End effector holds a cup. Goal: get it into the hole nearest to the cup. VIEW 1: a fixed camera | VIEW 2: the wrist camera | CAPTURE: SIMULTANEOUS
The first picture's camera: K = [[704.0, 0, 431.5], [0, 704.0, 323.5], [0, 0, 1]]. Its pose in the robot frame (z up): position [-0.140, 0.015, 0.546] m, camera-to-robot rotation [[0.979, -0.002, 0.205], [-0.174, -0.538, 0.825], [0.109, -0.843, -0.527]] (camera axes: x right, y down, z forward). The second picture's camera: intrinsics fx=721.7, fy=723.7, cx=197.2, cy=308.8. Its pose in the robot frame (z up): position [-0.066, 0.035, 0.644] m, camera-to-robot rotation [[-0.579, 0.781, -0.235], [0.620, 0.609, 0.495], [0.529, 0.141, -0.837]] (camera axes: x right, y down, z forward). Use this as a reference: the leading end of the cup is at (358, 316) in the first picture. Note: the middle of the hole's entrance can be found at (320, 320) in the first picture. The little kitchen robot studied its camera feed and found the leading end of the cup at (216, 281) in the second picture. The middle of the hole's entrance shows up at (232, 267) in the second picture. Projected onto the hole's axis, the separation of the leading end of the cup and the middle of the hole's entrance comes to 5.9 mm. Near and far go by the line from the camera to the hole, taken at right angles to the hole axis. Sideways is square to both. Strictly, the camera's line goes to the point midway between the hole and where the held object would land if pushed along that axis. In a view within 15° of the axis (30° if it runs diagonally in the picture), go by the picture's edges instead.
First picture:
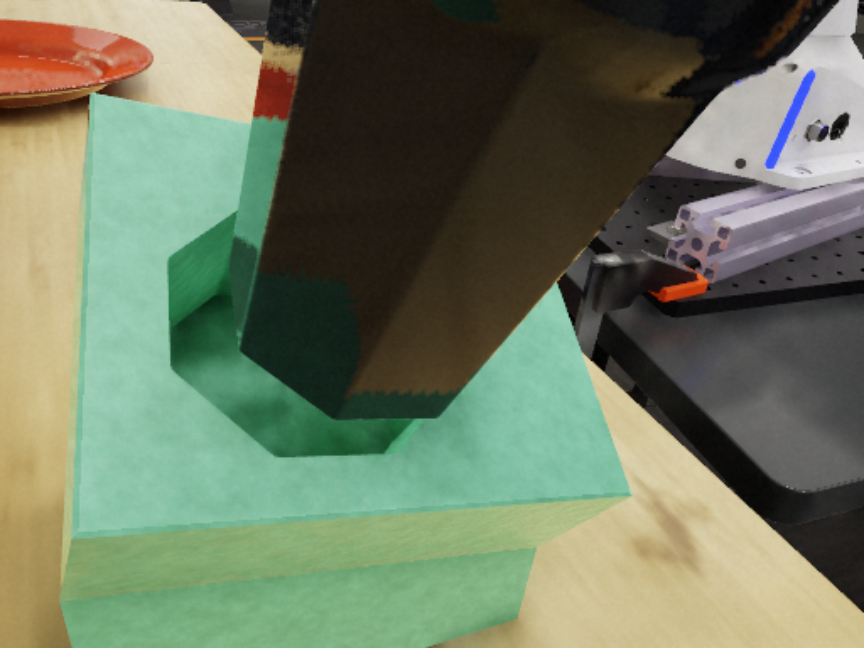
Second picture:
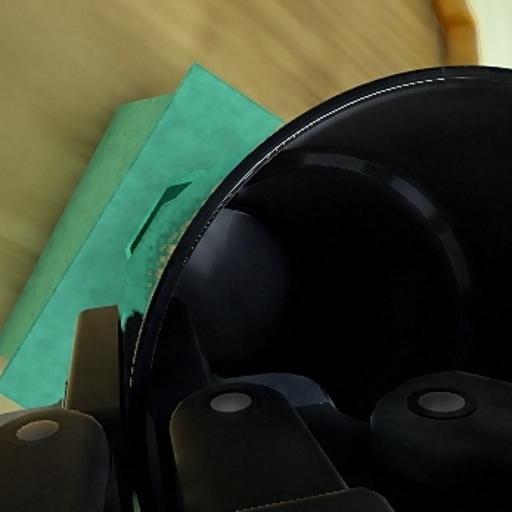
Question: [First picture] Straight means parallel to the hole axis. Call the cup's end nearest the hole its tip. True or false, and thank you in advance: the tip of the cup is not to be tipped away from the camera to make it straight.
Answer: False
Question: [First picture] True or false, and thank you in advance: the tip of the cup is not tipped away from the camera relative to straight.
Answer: True
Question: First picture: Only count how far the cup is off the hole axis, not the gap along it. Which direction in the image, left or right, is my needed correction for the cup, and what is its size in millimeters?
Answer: Left, 6.2 mm
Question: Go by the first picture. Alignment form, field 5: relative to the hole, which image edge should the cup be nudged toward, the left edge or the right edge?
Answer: Left edge
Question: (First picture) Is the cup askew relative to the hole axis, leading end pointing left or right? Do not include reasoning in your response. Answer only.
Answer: Right
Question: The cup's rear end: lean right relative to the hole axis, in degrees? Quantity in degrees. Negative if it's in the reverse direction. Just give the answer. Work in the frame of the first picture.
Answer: -6
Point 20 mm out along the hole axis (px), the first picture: (353, 264)
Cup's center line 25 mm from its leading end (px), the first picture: (401, 226)
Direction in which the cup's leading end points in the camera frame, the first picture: [-0.38, 0.64, 0.67]
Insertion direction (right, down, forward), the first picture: [-0.43, 0.52, 0.73]
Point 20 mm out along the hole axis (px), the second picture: (239, 270)
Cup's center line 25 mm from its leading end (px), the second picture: (237, 292)
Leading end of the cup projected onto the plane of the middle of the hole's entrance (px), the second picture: (215, 280)
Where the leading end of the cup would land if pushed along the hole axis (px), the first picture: (348, 331)
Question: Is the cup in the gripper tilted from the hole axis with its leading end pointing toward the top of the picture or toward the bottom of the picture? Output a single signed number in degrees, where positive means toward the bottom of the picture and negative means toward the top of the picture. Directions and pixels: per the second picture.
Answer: -3
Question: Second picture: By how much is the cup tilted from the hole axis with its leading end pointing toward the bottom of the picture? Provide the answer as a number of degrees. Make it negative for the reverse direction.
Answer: -3
